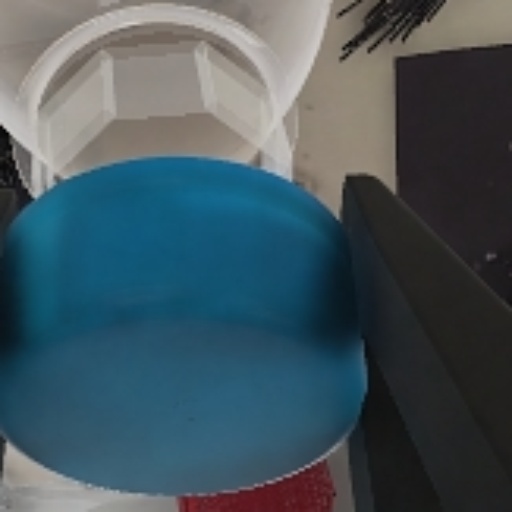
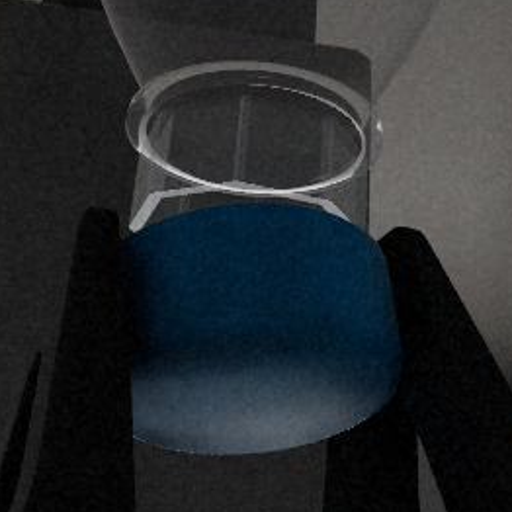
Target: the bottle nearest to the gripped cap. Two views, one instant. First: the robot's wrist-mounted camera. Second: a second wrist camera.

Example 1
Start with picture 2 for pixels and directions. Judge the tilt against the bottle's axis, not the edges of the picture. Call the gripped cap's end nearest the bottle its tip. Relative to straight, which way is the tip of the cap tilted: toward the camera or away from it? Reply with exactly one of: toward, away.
away

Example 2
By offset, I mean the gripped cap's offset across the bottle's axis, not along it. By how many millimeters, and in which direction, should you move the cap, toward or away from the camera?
1 mm away from the camera

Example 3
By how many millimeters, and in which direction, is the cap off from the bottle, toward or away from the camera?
1 mm toward the camera

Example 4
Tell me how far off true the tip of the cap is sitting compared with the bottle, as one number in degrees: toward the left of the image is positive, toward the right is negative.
9°

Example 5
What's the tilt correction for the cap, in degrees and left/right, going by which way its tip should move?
9° right

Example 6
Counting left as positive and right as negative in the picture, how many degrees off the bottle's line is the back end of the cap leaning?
-9°
